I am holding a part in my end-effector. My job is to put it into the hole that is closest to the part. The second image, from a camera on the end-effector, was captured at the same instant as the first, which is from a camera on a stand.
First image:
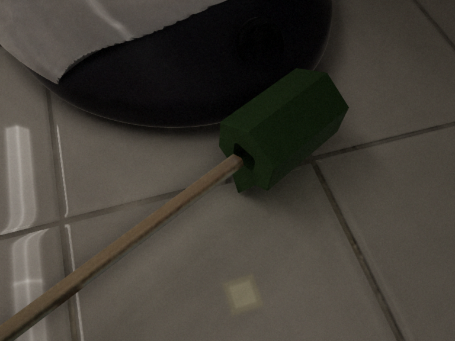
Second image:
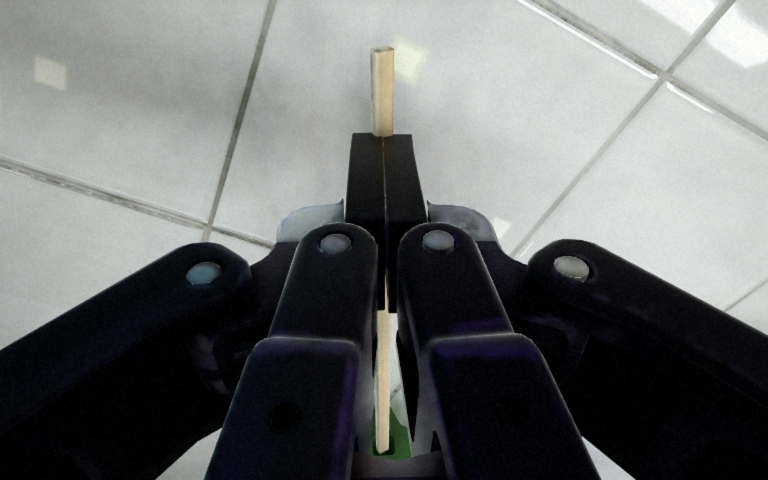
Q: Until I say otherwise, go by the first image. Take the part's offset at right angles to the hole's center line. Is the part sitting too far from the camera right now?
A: No
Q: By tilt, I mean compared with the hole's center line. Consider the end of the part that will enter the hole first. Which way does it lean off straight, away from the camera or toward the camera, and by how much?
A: Away from the camera, 2°
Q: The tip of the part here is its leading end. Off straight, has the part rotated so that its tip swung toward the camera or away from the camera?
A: Away from the camera
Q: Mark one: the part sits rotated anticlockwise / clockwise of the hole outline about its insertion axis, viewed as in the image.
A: anticlockwise
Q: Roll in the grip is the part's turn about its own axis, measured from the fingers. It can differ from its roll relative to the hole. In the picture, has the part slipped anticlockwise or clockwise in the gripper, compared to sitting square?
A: anticlockwise
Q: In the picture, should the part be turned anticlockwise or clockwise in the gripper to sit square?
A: clockwise
